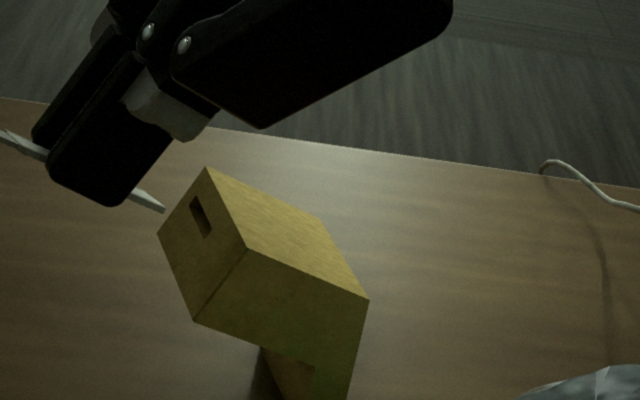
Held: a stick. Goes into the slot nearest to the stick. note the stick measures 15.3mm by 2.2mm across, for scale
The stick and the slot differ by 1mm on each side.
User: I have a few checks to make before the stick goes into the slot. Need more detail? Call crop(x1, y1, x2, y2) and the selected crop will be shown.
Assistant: crop(0, 0, 340, 340)
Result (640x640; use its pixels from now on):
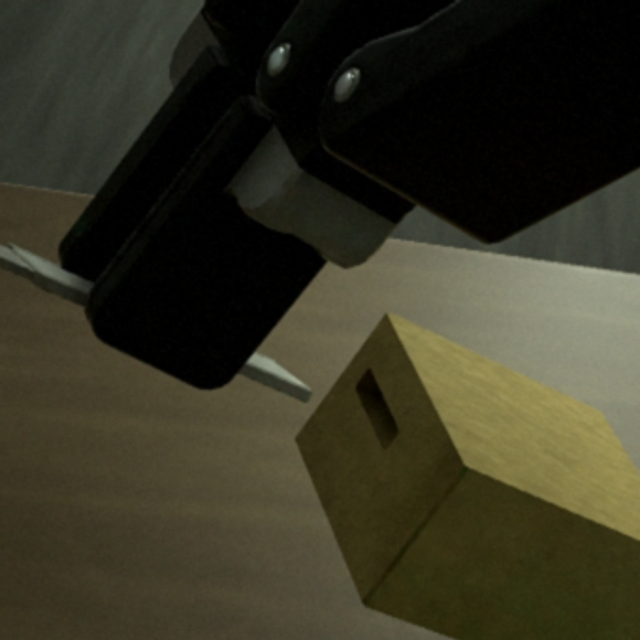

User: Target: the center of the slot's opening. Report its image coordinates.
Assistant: [376, 408]

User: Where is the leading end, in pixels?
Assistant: [291, 382]

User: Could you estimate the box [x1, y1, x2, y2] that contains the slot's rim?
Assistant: [354, 366, 400, 452]

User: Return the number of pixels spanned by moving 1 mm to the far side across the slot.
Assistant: 3.4

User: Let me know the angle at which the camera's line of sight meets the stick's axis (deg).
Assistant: 61 degrees

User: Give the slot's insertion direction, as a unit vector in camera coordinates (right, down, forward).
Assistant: [0.73, 0.35, 0.58]

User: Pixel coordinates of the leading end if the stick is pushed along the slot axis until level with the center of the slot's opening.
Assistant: [385, 422]

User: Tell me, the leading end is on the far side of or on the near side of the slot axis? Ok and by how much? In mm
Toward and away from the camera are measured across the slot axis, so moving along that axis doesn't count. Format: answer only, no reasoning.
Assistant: near side, 4 mm

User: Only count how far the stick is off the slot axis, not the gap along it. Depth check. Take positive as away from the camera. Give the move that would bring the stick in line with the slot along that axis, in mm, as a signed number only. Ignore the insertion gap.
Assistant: +4

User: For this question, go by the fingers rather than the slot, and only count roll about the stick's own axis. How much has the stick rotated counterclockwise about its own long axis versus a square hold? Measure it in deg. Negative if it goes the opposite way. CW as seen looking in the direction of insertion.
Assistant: +16

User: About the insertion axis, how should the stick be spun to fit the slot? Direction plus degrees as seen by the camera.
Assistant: CW 17°

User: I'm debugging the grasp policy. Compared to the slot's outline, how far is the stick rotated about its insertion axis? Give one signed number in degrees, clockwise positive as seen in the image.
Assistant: -17°
